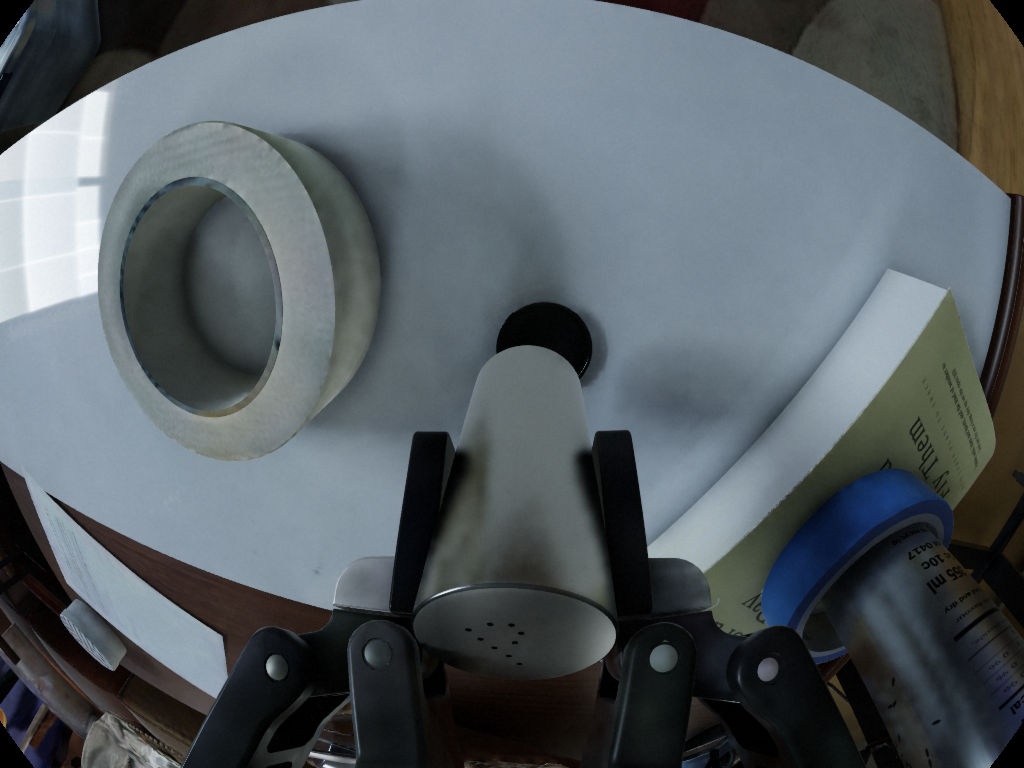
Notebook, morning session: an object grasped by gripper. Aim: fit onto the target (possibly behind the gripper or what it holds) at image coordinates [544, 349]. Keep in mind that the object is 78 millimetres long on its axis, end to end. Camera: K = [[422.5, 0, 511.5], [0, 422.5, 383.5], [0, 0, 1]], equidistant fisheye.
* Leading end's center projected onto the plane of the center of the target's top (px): (528,370)
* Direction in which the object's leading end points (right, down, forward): [0.06, -0.46, 0.89]
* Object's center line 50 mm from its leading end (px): (521,518)
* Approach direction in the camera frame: [0.05, -0.35, 0.93]
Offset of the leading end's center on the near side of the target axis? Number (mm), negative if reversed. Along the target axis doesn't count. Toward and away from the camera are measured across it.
-7.2
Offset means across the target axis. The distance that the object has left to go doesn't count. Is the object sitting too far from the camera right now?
Yes
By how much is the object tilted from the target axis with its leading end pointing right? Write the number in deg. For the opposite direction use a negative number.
1
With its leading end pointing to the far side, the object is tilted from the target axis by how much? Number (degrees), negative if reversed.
-7
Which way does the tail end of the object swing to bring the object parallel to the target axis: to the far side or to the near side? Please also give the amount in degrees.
Near side, 7°
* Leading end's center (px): (528,395)
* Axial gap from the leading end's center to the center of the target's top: 22.5 mm
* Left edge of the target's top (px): (495,351)
